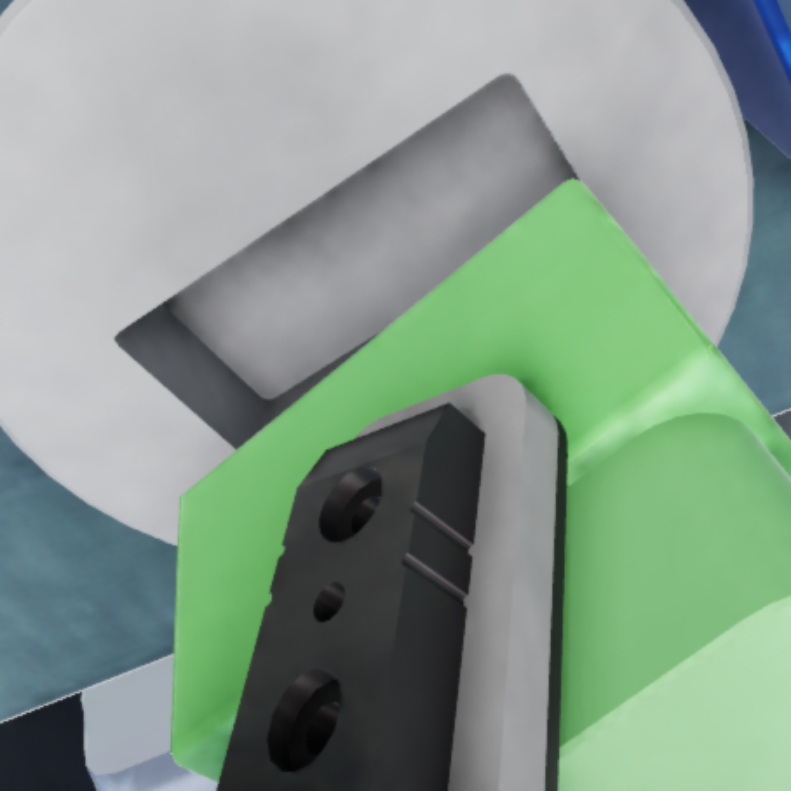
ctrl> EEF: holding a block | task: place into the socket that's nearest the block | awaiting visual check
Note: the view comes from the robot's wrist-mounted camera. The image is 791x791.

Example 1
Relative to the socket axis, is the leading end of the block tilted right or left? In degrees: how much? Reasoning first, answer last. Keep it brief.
Leading end at (446, 409)
50 mm back along its center line: (572, 765)
If it were straight, that would be at (537, 778)
The difference has a component of 37.5 px right
At about 11.63 px/mm, that's 37.5 / 11.63 = 3.2 mm
Its rear end leans asin(3.2 / 50) = 4° that way, so its leading end points left
Answer: Left, 4 degrees
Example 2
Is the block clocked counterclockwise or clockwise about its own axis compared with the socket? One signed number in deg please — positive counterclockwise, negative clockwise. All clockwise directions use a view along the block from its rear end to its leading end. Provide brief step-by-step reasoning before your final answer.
Across its leading end, its midline runs from (265, 551) to (641, 256)
Matched to the socket, that would run from (250, 540) to (652, 271)
So it's rolled about 5° counterclockwise
Answer: 5
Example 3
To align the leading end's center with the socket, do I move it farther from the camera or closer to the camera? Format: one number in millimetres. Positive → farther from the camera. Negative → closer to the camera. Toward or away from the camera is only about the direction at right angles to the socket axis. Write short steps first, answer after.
Leading end at (446, 409), socket at (376, 294)
Gap along the axis ≈ 18.6 mm
Pushed straight in, it lands at (426, 330)
Its miss has a component of 45.6 px farther from the camera
Scale that way ≈ 5.69 px/mm
Offset = 45.6 / 5.69 = 8.0 mm
Answer: -8.0
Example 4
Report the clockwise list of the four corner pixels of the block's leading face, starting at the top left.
(173, 494), (573, 169), (700, 330), (345, 600)
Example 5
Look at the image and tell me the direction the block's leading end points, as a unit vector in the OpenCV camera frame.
[-0.25, -0.50, 0.83]
